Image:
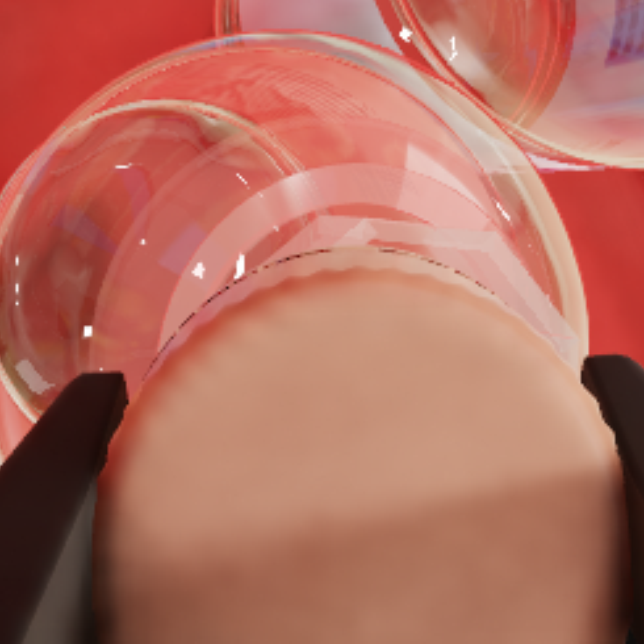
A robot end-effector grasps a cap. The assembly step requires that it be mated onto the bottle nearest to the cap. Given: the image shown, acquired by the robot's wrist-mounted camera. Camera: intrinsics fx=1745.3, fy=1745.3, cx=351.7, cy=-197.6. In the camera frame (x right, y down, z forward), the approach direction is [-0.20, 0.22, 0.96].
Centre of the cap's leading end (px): (353, 487)
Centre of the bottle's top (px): (416, 396)
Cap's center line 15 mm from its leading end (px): (361, 536)
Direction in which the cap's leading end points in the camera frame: [-0.03, 0.20, 0.98]

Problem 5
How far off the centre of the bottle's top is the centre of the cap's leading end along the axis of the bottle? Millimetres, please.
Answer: Can't tell exactly when looking along the axis: about 1 to 14 mm. A side view would help.
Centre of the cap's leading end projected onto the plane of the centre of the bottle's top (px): (334, 472)
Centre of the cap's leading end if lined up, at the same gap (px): (439, 406)

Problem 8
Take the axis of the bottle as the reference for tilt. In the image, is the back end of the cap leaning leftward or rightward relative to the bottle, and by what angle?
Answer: Leftward, 10.0°

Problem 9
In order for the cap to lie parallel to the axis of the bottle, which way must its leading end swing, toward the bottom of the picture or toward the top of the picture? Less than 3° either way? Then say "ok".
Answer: ok

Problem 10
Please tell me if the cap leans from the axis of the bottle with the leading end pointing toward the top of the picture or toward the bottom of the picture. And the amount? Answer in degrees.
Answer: 1.1° up

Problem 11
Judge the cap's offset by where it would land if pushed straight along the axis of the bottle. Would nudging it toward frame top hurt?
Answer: No

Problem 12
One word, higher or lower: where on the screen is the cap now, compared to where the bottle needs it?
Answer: lower
